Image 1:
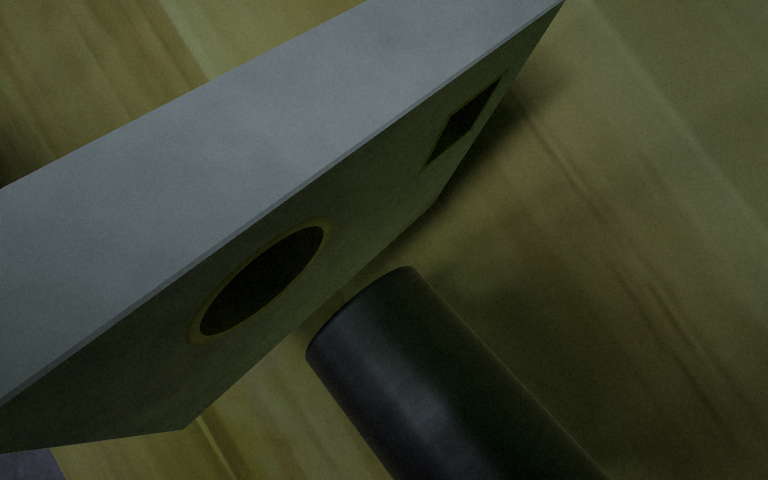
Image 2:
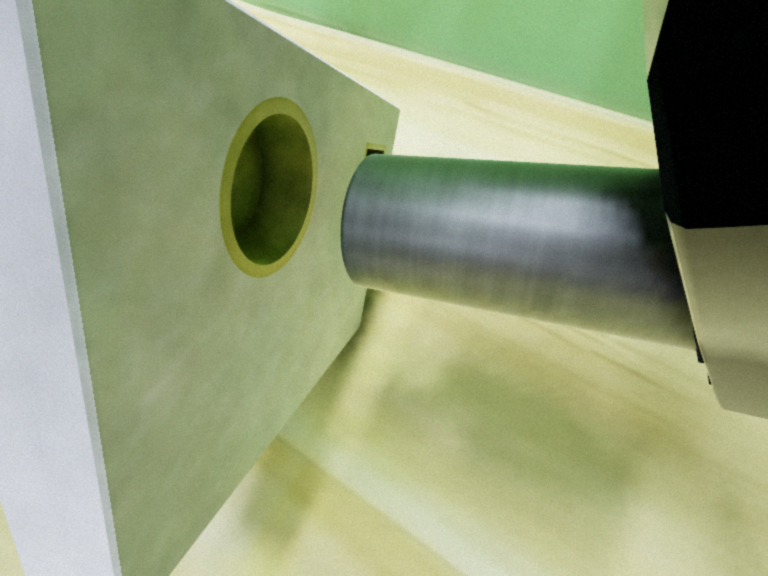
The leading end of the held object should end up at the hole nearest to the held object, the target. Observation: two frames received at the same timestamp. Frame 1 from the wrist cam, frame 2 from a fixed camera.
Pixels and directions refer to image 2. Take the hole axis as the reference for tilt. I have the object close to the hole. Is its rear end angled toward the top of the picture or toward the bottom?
Top
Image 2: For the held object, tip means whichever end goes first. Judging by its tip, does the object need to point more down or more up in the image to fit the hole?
up
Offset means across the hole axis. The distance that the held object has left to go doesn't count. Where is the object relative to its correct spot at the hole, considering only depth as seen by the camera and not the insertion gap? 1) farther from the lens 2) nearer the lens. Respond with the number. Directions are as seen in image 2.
1
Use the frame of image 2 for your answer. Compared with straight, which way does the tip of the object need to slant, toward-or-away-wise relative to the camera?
Toward the camera
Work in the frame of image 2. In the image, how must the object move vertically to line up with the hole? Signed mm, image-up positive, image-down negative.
+1.3 mm
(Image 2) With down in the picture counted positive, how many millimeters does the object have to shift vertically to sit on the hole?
-1.3 mm
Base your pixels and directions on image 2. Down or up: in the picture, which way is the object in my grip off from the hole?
down
